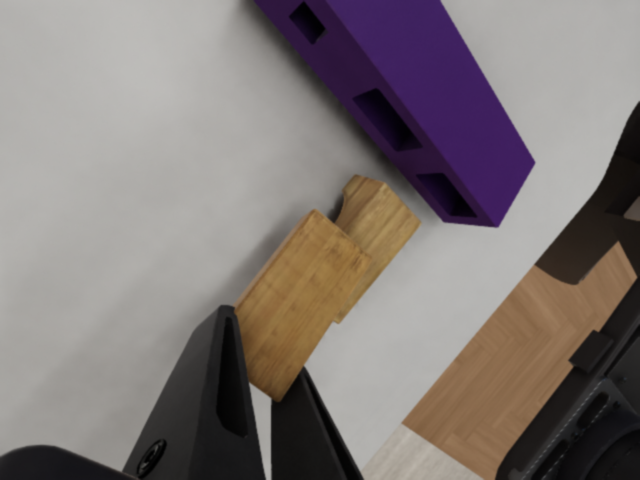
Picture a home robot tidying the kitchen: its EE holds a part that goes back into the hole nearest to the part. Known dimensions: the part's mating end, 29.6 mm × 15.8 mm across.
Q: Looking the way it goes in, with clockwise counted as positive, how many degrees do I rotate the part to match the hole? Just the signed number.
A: +16
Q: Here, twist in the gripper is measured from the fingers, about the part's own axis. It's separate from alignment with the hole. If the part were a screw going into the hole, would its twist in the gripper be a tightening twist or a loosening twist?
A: It would be a loosening twist of 16 degrees.
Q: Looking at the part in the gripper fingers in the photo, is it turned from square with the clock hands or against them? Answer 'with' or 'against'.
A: against
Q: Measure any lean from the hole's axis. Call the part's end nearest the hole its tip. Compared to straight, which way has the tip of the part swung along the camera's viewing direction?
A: Away from the camera
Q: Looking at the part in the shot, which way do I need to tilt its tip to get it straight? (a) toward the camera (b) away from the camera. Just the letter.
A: a
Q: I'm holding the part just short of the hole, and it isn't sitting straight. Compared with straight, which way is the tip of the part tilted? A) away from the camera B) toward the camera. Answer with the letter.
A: A
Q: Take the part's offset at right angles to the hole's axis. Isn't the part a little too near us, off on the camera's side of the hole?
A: No
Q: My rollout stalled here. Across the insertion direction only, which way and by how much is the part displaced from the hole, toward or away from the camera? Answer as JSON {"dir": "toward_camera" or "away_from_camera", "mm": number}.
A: {"dir": "away_from_camera", "mm": 7}
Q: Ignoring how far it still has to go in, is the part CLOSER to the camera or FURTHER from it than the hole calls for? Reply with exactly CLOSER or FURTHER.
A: FURTHER
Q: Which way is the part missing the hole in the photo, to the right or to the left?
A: It's missing it to the right.
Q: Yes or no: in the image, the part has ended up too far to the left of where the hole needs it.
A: No
